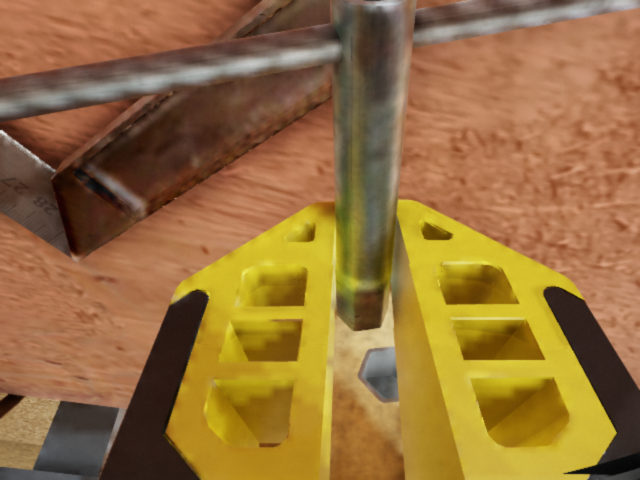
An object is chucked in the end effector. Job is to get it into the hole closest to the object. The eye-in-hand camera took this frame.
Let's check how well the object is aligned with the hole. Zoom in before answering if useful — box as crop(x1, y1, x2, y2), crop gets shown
crop(140, 100, 520, 480)
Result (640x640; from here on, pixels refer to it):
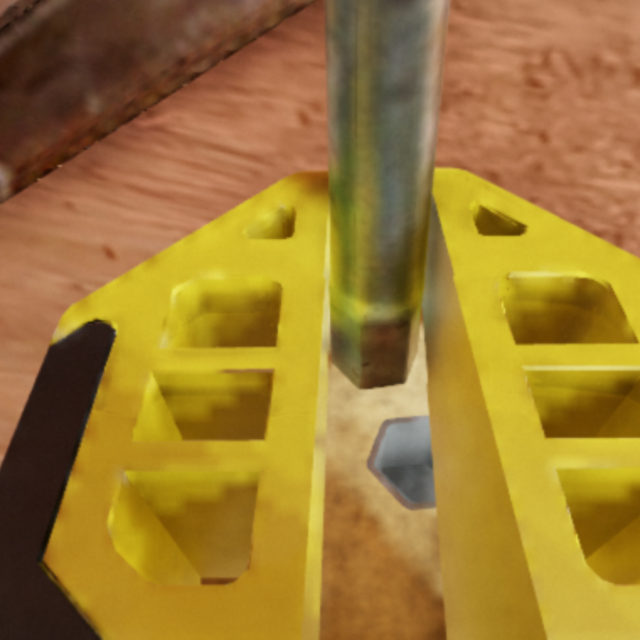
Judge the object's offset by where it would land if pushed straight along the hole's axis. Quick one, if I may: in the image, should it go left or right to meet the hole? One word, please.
right
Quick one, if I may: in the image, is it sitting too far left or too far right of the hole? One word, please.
left
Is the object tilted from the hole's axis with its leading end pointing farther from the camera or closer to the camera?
Farther
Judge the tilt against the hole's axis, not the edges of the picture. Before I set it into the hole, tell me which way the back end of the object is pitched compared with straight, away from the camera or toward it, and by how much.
Toward the camera by 2.5°
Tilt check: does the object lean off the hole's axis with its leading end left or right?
Right
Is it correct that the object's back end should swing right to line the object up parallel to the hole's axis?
Yes
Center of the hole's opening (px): [424, 460]
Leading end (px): [374, 356]
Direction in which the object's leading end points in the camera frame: [0.04, 0.69, 0.72]
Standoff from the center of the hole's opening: 26.0 mm
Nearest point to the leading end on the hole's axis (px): [450, 361]
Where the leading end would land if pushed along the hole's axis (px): [358, 455]
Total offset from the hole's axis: 10.6 mm
